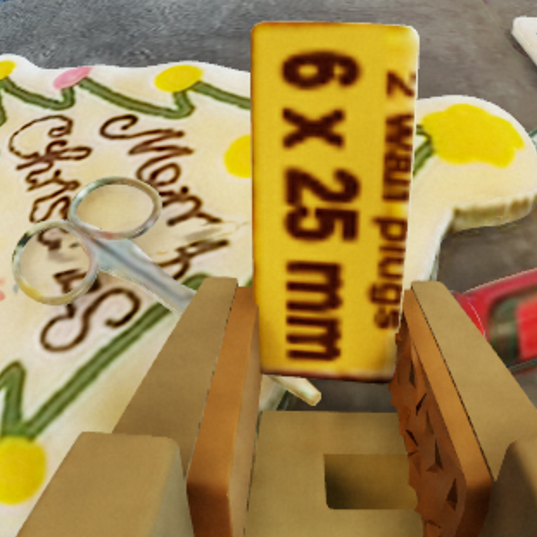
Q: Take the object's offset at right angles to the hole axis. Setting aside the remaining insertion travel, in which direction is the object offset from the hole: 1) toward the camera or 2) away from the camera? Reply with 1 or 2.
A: 2
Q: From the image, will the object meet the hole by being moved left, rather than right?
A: No
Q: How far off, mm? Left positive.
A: 12 mm
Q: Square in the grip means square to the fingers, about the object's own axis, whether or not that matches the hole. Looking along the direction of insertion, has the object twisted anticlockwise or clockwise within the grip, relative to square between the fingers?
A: clockwise
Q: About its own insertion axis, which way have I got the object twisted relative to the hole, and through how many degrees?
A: Clockwise, through 5 degrees.
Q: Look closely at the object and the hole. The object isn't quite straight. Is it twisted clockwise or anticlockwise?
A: clockwise
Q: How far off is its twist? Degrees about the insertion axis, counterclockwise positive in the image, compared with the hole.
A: -5
